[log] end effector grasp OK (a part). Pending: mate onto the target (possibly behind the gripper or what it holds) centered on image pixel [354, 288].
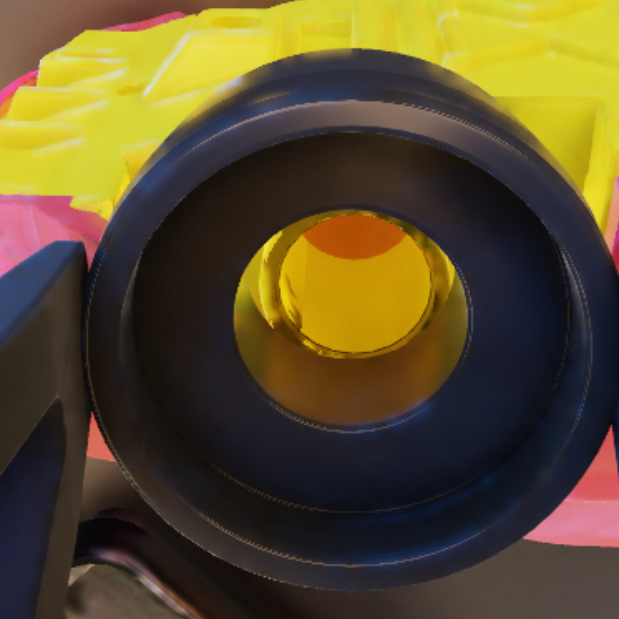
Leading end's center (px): (349, 260)
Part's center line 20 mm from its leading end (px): (350, 344)
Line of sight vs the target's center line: 24°
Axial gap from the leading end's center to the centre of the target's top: 3.5 mm
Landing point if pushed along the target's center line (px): (349, 247)

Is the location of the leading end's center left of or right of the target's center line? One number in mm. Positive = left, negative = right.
0.6

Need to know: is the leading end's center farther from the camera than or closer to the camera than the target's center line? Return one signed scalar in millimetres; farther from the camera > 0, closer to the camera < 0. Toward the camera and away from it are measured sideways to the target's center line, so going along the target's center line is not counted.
-4.7

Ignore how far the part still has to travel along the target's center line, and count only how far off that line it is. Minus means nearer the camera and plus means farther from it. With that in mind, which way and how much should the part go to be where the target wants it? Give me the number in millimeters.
+4.7 mm

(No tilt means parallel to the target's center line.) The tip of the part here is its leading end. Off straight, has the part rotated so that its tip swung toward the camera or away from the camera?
Away from the camera

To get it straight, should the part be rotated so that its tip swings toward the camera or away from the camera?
Toward the camera
